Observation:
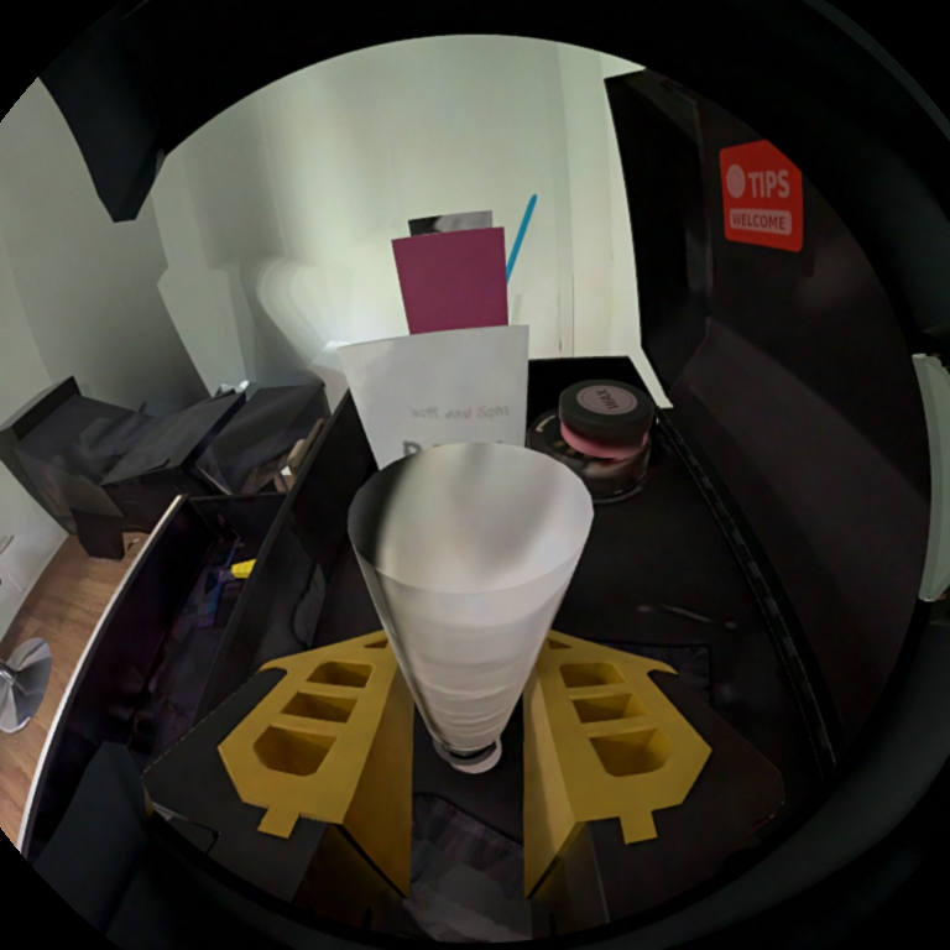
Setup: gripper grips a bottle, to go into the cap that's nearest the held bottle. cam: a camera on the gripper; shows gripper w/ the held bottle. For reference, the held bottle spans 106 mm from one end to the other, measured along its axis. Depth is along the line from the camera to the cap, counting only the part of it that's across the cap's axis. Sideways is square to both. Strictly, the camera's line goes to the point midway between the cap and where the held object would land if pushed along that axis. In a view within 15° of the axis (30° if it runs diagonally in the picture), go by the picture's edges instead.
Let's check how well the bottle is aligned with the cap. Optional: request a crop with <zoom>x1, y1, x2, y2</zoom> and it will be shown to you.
<zoom>380, 640, 530, 790</zoom>
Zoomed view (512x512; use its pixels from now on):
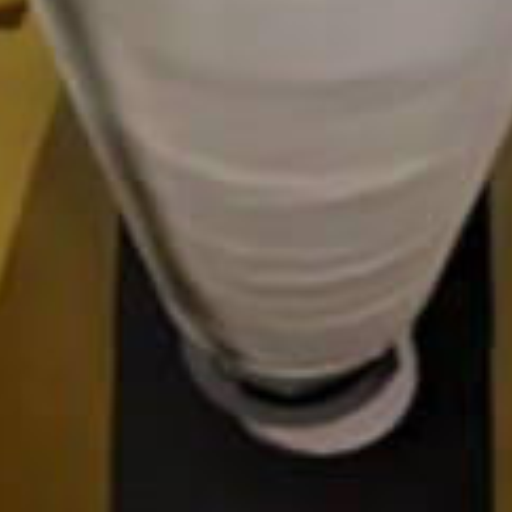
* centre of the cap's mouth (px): (294, 323)
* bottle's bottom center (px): (290, 316)
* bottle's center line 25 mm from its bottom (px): (293, 241)
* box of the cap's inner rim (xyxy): [203, 242, 387, 406]
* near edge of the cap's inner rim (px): (332, 400)
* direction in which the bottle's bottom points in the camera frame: [-0.03, 0.78, 0.62]
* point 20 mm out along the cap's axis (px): (268, 267)
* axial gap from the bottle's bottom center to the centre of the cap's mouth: 3.6 mm
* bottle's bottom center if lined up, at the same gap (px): (290, 314)
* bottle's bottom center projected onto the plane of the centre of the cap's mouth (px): (294, 325)
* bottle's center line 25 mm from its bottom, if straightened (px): (254, 241)

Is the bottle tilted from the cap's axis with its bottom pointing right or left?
left

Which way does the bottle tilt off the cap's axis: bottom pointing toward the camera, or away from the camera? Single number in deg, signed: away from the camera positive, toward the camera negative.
3

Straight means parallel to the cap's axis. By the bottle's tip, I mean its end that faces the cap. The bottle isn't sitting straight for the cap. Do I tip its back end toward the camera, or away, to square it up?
Away
